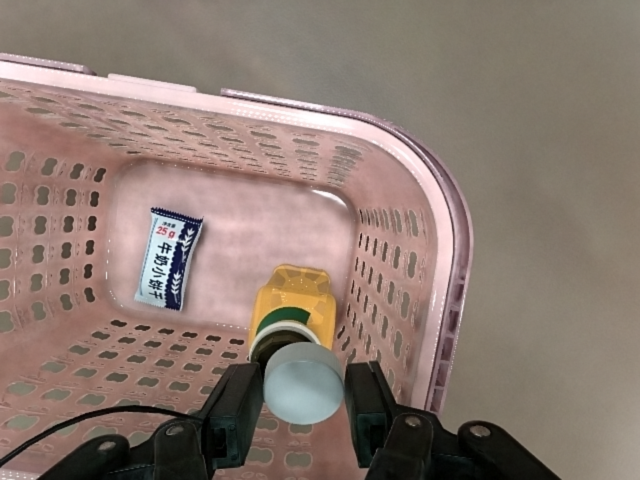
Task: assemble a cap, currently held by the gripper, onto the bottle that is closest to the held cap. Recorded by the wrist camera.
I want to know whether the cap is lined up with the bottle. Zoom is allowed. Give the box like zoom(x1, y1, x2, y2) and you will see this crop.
zoom(200, 290, 390, 480)
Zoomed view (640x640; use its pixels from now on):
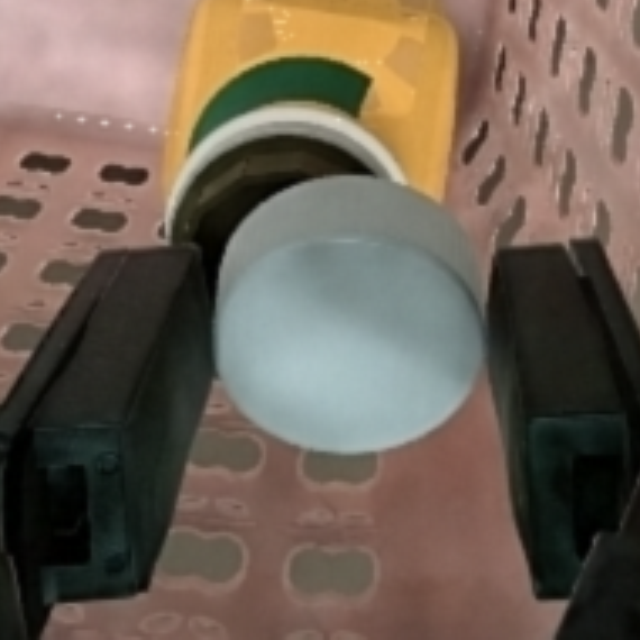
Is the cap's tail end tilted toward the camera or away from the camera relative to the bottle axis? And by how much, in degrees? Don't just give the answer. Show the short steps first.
If it were straight, the cap would be seen about 28° from end-on
It's seen about 41° from end-on
Its tail end leans 41 - 28 = 13° away from the camera, so its leading end points toward the camera
Final answer: Away, 13 degrees
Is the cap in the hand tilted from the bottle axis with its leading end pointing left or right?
Left
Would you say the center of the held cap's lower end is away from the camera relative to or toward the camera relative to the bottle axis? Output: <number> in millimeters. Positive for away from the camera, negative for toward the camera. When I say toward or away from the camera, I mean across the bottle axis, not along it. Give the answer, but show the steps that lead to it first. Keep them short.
Leading end at (351, 285), bottle at (281, 274)
Gap along the axis ≈ 5.8 mm
Pushed straight on, it lands at (353, 266)
Its miss has a component of 17.4 px toward the camera
Scale that way ≈ 6.24 px/mm
Offset = 17.4 / 6.24 = 2.8 mm
Final answer: -2.8
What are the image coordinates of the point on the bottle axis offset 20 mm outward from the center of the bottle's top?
(266, 348)
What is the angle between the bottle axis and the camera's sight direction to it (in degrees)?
28 degrees
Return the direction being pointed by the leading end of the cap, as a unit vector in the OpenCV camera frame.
[-0.02, -0.31, 0.95]
